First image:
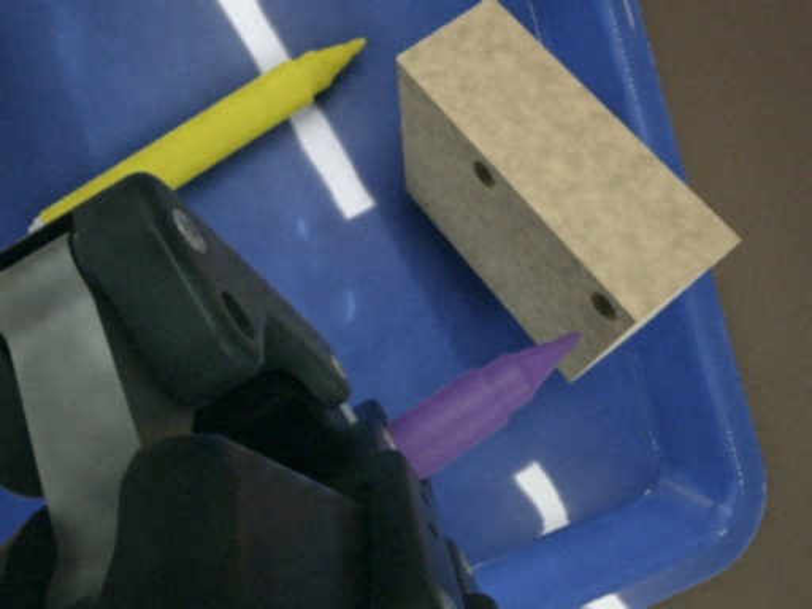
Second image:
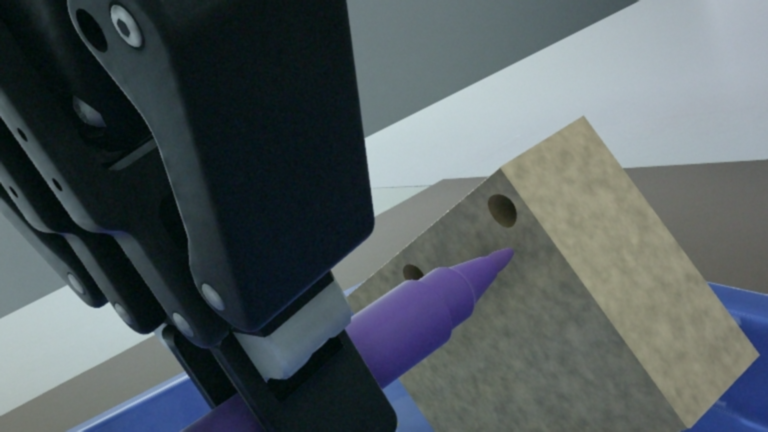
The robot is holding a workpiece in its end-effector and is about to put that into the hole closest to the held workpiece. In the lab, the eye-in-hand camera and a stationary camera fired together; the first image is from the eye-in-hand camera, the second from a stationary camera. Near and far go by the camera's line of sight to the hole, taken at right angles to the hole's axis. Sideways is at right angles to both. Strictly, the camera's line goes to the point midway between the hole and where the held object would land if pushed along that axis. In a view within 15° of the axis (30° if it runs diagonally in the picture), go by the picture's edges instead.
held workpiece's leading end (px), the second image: (512, 250)
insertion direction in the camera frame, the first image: [0.80, -0.58, 0.16]
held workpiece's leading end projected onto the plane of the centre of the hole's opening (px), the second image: (527, 239)

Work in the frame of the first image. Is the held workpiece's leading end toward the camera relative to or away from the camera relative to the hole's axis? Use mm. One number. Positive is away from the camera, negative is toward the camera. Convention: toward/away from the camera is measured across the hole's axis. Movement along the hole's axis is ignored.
8.8

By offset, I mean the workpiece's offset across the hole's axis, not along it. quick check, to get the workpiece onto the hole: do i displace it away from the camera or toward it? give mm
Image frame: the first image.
toward the camera, 8.8 mm
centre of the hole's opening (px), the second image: (502, 210)
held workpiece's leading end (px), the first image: (580, 333)
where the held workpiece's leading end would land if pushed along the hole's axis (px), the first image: (597, 320)
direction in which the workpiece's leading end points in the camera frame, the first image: [0.84, -0.53, 0.14]
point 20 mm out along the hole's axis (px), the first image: (539, 356)
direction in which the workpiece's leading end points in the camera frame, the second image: [0.73, -0.44, 0.52]

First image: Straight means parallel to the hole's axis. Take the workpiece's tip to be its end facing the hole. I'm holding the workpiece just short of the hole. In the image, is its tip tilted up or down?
Down

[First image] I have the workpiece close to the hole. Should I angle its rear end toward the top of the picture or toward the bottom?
Bottom
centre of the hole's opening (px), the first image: (603, 306)
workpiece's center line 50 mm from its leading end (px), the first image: (413, 444)
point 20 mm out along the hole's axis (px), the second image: (445, 248)

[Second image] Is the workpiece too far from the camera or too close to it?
Too close to the camera, by 1.3 mm.
